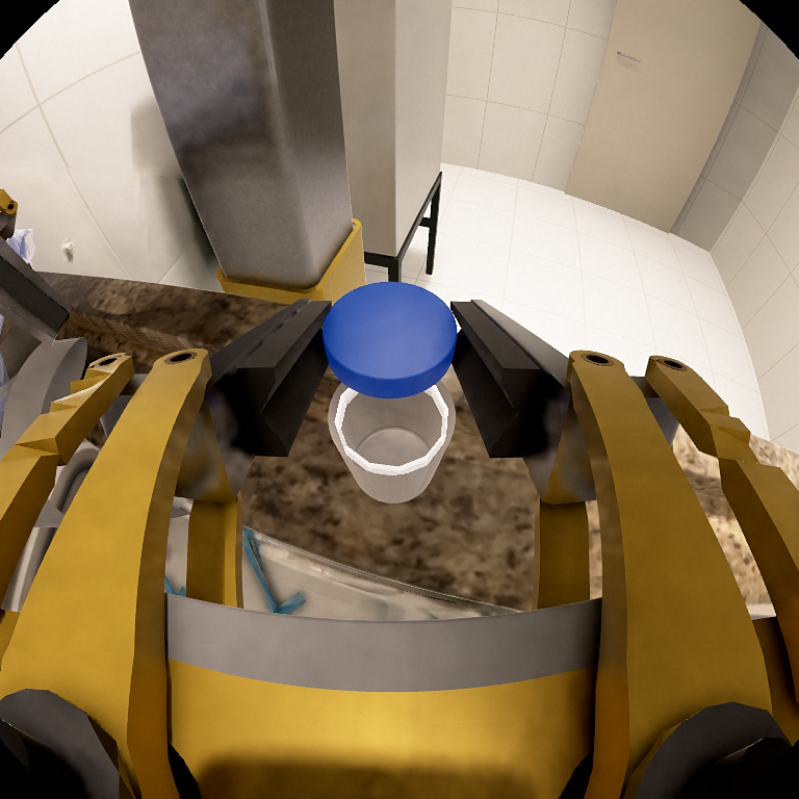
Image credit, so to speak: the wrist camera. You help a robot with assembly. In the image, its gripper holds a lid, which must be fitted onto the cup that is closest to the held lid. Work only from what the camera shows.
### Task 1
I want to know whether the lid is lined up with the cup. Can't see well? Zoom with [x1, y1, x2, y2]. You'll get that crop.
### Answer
[280, 230, 590, 540]
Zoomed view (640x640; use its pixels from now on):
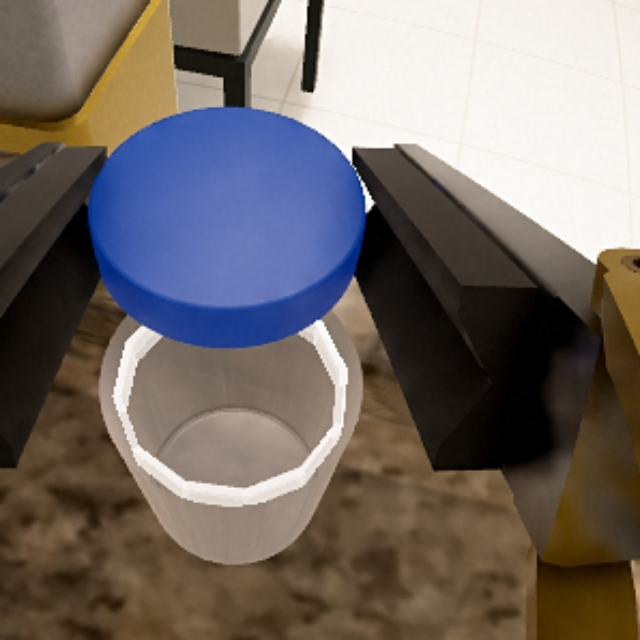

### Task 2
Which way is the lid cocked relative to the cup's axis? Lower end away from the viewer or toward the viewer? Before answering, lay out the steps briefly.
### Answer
Lower end at [227, 235]
10 mm back along its center line: [227, 195]
If it were straight, that would be at [226, 198]
The difference has a component of 2.4 px away from the viewer
At about 4.71 px/mm, that's 2.4 / 4.71 = 0.5 mm
Its upper end leans asin(0.5 / 10) = 3° that way, so its lower end points toward the viewer
Final answer: toward

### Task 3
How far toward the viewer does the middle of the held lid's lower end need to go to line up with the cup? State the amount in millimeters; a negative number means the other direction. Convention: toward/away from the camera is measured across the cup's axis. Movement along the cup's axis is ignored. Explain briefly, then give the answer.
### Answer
Lower end at [227, 235], cup at [230, 382]
Gap along the axis ≈ 9.1 mm
Pushed straight on, it lands at [228, 265]
Its miss has a component of 117.1 px away from the viewer
Scale that way ≈ 4.95 px/mm
Offset = 117.1 / 4.95 = 23.7 mm
Final answer: 23.7
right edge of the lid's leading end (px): [358, 233]
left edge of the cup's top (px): [113, 386]
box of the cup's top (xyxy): [114, 284, 347, 495]
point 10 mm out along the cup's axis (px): [229, 354]
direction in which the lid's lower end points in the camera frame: [-0.02, 0.52, 0.85]
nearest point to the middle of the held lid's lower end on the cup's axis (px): [230, 357]
